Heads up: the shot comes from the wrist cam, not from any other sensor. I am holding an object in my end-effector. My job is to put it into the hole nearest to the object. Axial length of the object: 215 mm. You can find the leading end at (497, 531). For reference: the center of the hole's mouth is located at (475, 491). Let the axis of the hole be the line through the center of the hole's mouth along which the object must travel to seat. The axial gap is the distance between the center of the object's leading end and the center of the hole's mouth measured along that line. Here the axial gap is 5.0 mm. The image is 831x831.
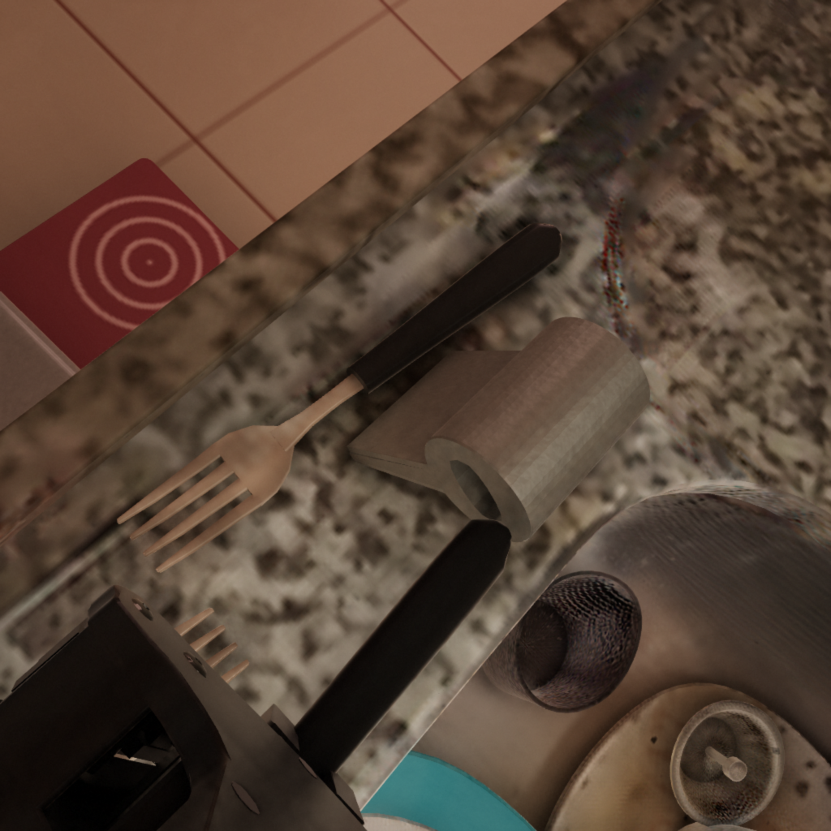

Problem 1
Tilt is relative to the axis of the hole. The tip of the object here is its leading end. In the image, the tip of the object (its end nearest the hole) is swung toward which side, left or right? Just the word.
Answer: left
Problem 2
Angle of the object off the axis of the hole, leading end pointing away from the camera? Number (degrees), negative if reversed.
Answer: 15
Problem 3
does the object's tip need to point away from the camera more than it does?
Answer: no
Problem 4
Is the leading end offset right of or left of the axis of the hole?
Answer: right
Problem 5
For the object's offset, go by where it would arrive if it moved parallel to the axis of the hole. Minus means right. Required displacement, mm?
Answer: 11.1 mm
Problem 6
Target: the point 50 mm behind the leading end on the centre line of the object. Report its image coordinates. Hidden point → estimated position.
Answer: (378, 675)
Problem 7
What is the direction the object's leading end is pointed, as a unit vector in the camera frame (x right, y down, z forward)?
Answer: [0.58, -0.53, 0.62]
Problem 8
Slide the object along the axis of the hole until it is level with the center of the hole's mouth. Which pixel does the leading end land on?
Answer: (510, 518)
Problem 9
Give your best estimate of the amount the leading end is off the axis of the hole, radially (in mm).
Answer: 11.5 mm
